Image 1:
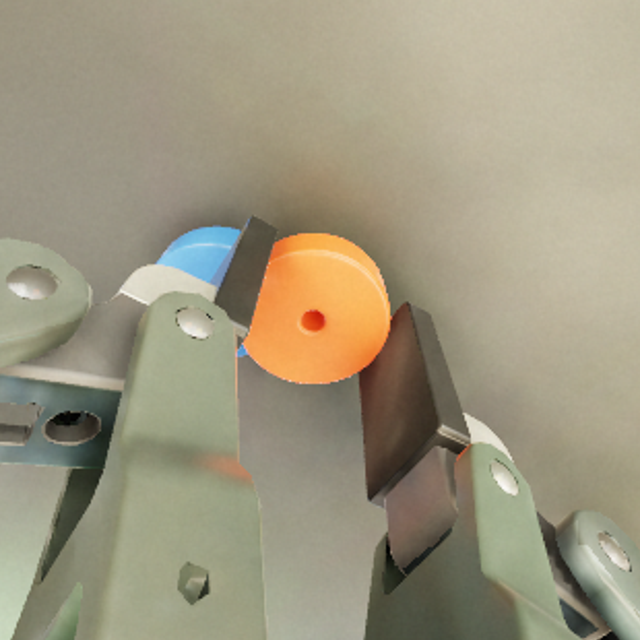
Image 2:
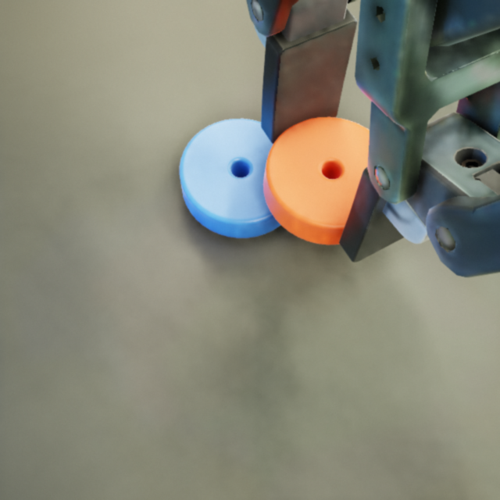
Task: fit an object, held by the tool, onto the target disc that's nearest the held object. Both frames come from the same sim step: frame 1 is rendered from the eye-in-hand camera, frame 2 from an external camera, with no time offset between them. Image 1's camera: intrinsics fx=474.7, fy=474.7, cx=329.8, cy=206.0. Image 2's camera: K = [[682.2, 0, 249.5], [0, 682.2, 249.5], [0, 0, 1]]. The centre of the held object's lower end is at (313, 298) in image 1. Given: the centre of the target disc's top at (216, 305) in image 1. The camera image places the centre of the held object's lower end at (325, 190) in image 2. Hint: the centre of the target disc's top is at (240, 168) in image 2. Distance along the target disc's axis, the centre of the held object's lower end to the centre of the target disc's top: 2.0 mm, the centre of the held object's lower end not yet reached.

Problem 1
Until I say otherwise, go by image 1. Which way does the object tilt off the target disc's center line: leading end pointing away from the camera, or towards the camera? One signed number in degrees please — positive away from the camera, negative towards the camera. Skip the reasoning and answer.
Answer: 3.3
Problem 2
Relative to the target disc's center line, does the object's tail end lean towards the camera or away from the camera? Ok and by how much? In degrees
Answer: Towards, 3.3°
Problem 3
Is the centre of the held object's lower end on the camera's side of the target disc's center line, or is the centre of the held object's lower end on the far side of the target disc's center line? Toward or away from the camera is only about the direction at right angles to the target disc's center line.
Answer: Camera's side
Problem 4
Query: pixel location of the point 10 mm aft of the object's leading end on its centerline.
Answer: (313, 322)
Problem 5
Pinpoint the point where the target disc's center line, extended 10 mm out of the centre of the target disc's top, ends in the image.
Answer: (205, 331)
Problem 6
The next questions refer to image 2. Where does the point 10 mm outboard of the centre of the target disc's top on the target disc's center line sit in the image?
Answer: (240, 148)
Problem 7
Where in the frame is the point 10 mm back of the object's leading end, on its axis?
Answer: (331, 170)
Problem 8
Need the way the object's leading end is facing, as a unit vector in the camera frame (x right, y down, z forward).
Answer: [-0.06, 0.46, 0.89]
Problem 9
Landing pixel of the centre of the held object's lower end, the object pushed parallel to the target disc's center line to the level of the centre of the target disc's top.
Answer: (324, 194)
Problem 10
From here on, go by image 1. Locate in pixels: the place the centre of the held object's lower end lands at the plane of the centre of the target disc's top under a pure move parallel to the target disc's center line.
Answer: (314, 293)
